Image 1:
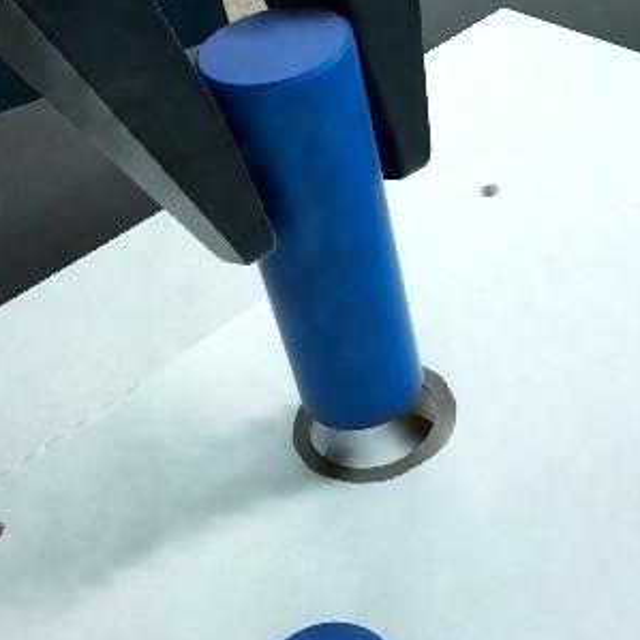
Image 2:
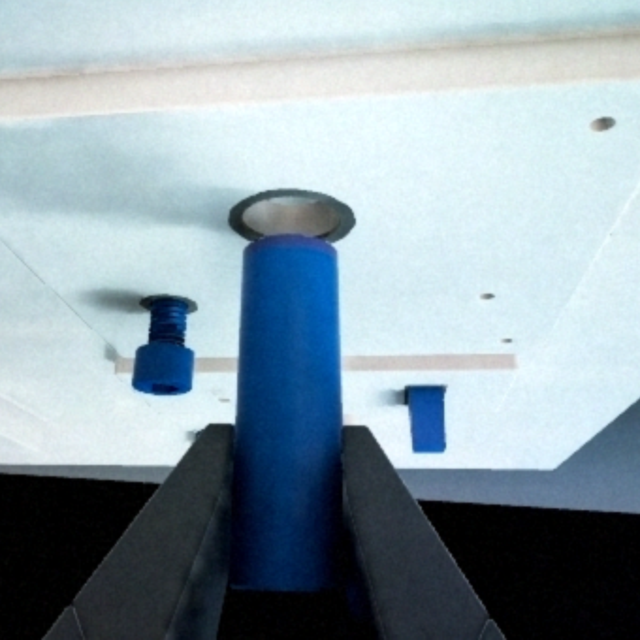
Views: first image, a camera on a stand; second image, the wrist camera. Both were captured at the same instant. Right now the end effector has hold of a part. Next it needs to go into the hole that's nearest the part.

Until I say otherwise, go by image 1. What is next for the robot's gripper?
It's lined up and straight, so slide it straight in.
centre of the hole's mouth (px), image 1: (372, 417)
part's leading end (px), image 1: (362, 385)
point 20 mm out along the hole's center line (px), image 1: (340, 305)
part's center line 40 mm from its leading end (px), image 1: (292, 124)
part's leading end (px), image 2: (290, 252)
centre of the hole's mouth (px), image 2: (291, 221)
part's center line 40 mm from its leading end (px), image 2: (287, 513)
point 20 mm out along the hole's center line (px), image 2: (289, 333)
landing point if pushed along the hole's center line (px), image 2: (290, 220)
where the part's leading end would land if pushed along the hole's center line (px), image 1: (371, 417)
